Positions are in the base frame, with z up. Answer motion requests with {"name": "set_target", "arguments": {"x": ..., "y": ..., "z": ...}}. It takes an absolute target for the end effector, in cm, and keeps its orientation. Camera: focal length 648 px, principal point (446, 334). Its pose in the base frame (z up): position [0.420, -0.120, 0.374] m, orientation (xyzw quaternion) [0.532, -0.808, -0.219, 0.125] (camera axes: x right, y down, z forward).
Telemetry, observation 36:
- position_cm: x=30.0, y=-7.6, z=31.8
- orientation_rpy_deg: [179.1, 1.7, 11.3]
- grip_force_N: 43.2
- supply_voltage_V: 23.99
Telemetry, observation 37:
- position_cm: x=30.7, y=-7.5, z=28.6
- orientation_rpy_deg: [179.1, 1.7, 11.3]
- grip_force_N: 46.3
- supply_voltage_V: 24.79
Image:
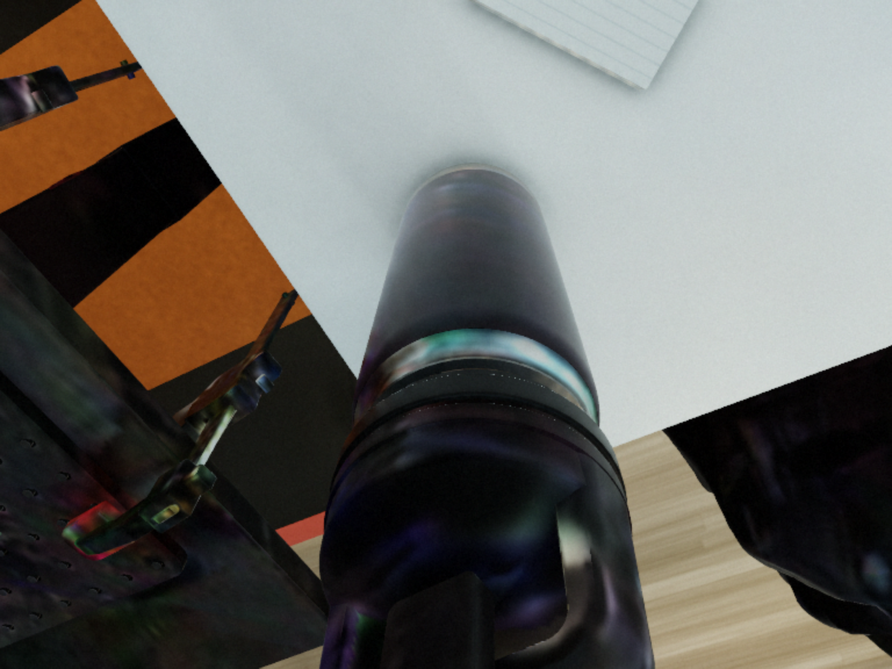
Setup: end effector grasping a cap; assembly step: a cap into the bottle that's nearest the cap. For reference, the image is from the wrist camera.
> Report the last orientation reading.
[179.1, 1.7, 11.3]
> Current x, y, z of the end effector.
x=30.7, y=-7.5, z=28.6
